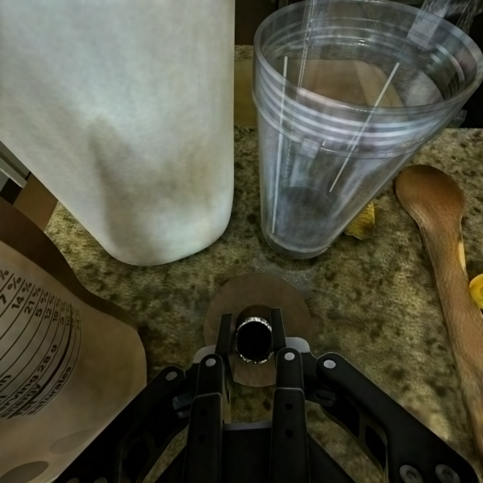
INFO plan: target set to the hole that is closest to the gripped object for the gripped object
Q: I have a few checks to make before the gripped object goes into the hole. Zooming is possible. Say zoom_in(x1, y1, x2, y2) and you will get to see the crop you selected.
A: zoom_in(190, 280, 300, 390)
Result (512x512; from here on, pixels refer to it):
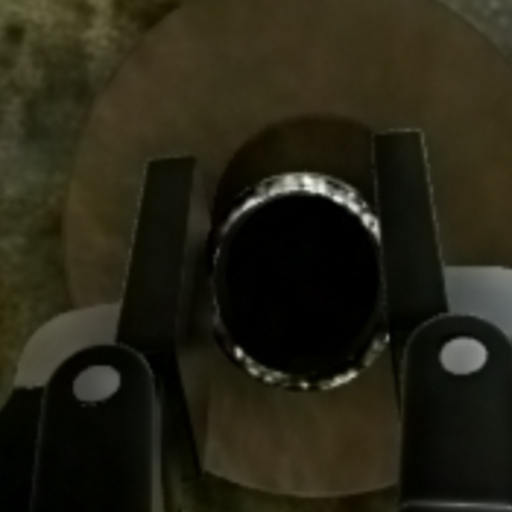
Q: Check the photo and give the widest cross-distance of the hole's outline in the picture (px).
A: 221 px
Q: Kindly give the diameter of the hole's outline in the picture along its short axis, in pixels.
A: 210 px
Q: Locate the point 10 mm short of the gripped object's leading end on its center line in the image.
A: [298, 280]
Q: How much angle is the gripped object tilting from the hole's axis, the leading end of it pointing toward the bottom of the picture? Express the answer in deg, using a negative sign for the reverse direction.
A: 4
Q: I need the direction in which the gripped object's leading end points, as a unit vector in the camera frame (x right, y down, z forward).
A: [0.11, 0.25, 0.96]
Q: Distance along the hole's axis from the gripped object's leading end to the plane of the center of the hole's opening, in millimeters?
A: Hard to tell from nearly end-on: roughly 0 to 15 mm. A look from the side would help.
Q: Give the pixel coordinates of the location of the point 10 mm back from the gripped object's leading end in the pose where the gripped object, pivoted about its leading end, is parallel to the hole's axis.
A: [309, 286]
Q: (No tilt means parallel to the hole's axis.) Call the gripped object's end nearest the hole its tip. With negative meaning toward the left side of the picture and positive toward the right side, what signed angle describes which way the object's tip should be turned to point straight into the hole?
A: -8°
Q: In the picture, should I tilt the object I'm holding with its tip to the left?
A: Yes
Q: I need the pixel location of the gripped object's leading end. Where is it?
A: [303, 271]
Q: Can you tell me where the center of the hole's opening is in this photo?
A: [317, 222]
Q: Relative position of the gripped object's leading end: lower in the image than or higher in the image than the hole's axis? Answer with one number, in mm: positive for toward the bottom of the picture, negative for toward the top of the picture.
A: 5
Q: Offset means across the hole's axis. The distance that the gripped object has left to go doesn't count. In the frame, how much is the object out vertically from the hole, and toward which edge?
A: 5 mm, toward the bottom edge
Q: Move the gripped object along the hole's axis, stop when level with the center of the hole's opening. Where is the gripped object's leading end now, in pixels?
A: [297, 257]
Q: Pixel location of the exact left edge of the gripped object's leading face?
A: [208, 270]
